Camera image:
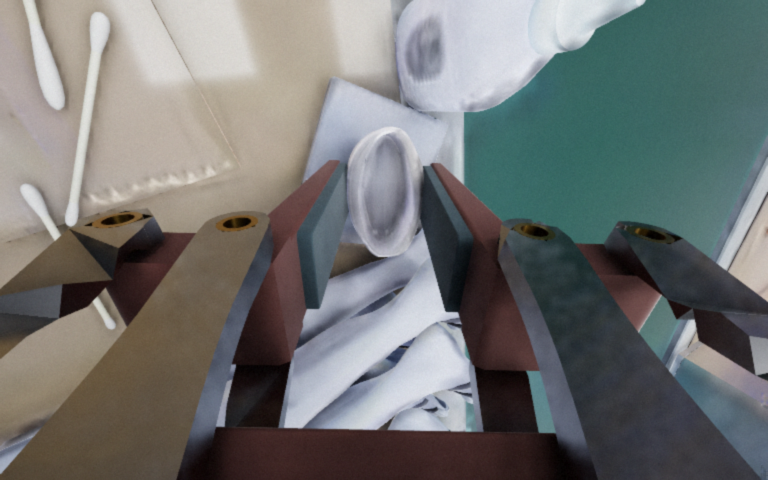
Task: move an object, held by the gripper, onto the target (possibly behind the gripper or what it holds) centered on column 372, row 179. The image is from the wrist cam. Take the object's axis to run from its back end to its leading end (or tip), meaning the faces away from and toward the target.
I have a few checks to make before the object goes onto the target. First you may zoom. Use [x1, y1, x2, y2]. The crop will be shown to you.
[200, 0, 540, 340]
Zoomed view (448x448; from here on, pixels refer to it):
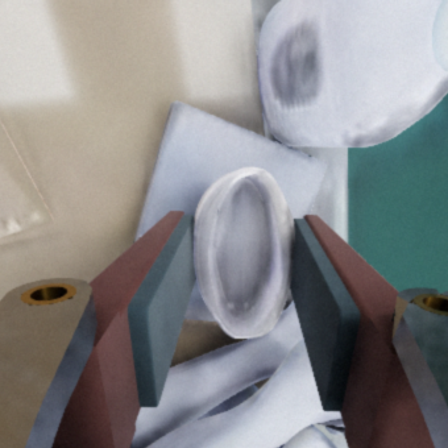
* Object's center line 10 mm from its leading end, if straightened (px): (249, 254)
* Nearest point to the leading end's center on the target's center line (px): (248, 250)

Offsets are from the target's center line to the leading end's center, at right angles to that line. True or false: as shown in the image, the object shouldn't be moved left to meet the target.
True

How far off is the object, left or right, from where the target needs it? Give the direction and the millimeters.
4 mm left
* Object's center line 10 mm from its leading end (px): (242, 255)
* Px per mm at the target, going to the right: 2.6
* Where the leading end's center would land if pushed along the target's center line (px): (216, 232)
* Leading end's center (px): (237, 246)
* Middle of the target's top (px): (226, 236)
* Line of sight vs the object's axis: 17.9°

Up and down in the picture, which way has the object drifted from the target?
Up

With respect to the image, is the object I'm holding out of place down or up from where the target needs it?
up
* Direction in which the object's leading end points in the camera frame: [-0.18, -0.43, 0.88]
